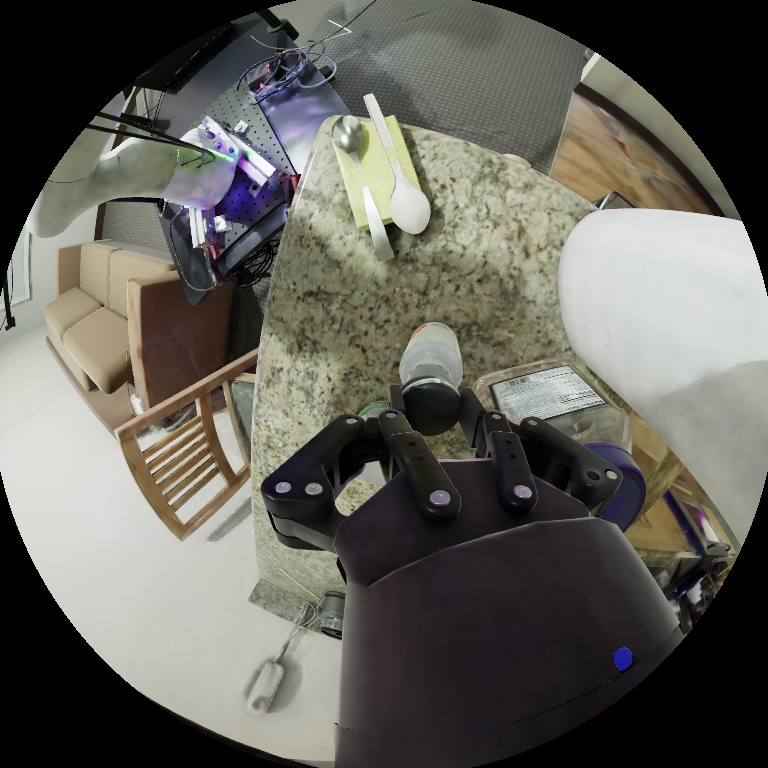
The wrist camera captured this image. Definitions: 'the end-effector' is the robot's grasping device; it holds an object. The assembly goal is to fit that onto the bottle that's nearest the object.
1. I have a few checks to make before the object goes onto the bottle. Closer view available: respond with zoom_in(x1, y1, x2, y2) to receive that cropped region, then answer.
zoom_in(380, 320, 500, 440)
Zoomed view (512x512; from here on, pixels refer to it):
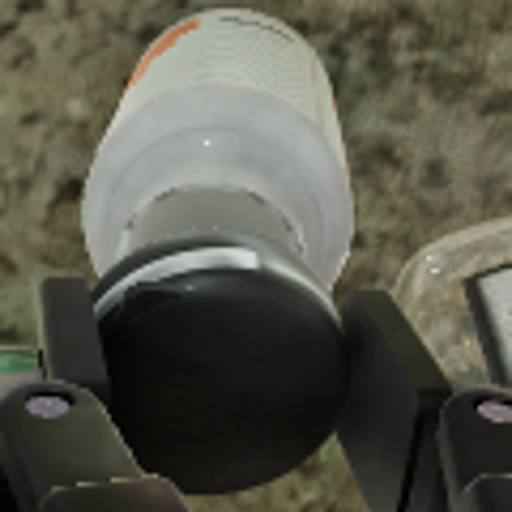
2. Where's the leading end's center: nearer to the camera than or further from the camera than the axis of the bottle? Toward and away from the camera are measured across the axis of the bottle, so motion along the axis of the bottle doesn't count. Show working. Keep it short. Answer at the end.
Leading end at [205, 340], bottle at [210, 273]
Gap along the axis ≈ 18.5 mm
Pushed straight on, it lands at [212, 289]
Its miss has a component of 15.7 px further from the camera
Scale that way ≈ 5.55 px/mm
Offset = 15.7 / 5.55 = 2.8 mm
=> further
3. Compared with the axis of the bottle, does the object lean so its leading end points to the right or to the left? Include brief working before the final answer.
Leading end at [205, 340]
10 mm back along its center line: [212, 381]
If it were straight, that would be at [201, 371]
The difference has a component of 12.9 px to the right
At about 6.95 px/mm, that's 12.9 / 6.95 = 1.9 mm
Its back end leans asin(1.9 / 10) = 11° that way, so its leading end points to the left
=> left
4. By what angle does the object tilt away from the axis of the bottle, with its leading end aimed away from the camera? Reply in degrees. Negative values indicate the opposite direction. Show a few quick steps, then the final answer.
Leading end at [205, 340]
10 mm back along its center line: [212, 381]
If it were straight, that would be at [201, 371]
The difference has a component of 9.6 px further from the camera
At about 6.11 px/mm, that's 9.6 / 6.11 = 1.6 mm
Its back end leans asin(1.6 / 10) = 9° that way, so its leading end points nearer to the camera
=> -9
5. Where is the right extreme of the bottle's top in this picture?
[306, 285]
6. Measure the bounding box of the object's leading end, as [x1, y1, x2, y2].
[73, 226, 335, 438]
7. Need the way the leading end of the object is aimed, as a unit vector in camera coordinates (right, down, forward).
[0.03, -0.55, 0.83]
